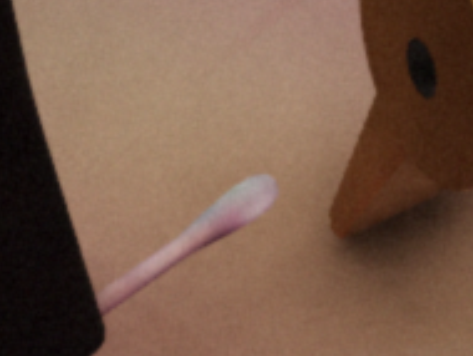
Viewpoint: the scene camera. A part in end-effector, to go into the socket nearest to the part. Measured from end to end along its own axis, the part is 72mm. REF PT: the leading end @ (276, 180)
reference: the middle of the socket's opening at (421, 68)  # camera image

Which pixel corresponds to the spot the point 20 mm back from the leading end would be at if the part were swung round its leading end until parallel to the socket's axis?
(111, 253)
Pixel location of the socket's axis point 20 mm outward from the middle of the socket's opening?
(252, 140)
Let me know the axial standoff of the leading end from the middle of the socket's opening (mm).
17.6 mm
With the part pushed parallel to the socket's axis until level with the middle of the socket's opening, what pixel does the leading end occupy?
(408, 122)
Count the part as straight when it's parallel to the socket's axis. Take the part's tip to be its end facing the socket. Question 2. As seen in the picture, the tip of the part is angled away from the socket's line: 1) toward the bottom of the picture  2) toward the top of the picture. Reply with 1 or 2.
2
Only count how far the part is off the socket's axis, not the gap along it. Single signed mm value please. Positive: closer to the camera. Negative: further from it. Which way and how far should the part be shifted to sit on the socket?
7.3
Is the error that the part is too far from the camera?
Yes
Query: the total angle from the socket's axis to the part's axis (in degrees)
10.7°
